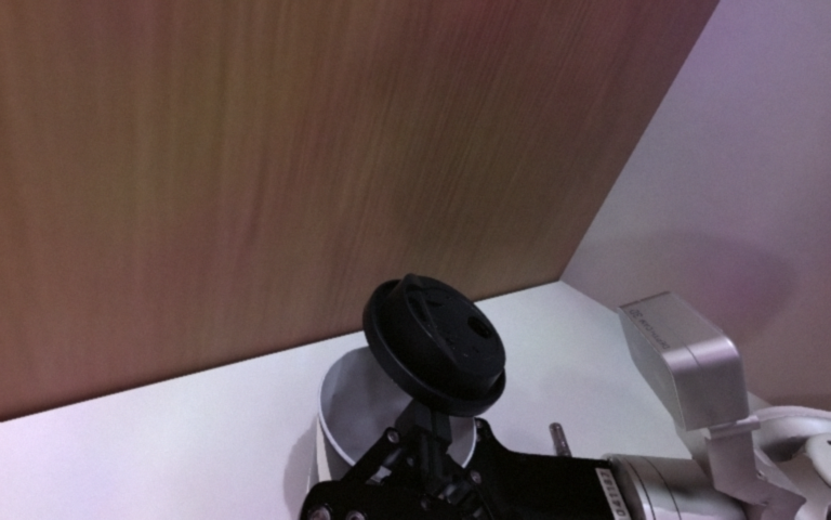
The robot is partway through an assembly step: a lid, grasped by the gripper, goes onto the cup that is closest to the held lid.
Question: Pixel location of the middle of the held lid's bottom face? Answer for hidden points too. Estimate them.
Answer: [432, 342]
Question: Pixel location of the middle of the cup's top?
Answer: [400, 400]
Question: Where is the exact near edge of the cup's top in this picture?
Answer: [366, 474]
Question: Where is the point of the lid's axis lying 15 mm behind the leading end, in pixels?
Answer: [447, 325]
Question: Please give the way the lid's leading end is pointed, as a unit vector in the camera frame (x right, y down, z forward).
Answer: [-0.51, 0.76, 0.40]
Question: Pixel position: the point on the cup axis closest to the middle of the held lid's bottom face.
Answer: [417, 364]
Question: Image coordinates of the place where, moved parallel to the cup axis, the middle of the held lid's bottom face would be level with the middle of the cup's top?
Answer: [417, 376]
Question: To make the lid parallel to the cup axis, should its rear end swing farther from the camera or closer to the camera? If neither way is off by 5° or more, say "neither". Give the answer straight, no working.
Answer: neither
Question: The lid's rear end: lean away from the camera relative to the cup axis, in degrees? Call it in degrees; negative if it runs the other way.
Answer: -1
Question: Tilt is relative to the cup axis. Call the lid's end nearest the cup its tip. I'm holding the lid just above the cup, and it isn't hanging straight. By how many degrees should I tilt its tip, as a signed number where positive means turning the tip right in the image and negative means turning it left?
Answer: 12°
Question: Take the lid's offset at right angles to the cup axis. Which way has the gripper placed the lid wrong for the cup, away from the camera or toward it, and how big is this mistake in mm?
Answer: Away from the camera, 23.3 mm.
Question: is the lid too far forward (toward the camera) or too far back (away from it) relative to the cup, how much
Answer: too far back, 23.3 mm
